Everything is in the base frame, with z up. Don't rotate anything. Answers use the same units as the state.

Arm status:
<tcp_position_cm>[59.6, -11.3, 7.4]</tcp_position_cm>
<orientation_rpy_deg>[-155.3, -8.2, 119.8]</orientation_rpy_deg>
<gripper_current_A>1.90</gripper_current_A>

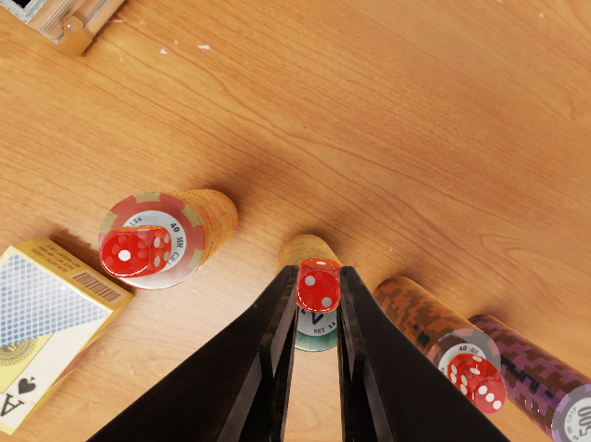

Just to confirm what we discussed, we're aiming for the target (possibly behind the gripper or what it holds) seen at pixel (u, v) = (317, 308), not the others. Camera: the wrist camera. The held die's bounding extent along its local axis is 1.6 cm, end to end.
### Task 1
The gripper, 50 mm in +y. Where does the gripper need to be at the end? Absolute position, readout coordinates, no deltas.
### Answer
[59.6, -6.3, 7.4]
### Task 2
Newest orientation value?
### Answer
[-155.3, -8.2, 119.8]
